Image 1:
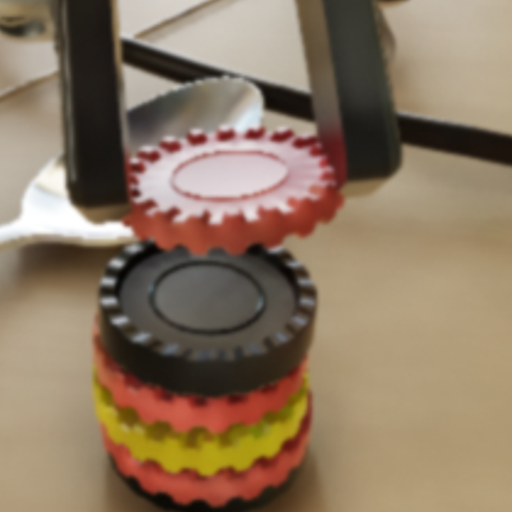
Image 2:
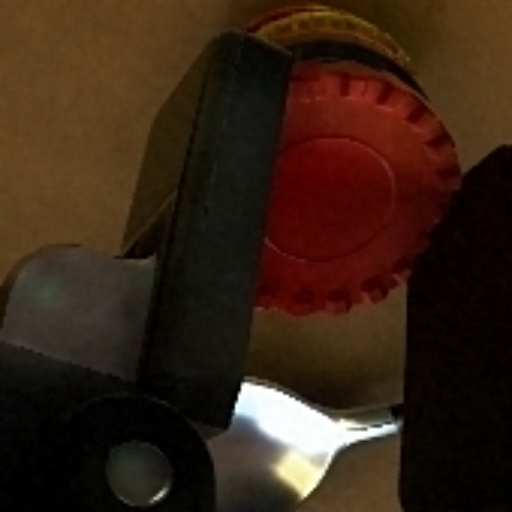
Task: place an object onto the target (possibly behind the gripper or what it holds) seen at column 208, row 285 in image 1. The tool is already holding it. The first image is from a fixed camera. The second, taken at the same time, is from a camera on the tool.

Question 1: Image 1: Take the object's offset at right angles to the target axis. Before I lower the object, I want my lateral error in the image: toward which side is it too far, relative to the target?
The right.
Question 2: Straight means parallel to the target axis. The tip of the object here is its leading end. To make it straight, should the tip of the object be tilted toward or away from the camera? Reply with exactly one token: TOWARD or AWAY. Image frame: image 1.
AWAY
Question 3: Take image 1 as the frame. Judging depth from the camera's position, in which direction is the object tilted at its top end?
Away from the camera's position
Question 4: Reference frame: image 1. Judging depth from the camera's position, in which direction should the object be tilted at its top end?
Toward the camera's position
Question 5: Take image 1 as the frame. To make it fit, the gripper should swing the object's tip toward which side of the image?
Left
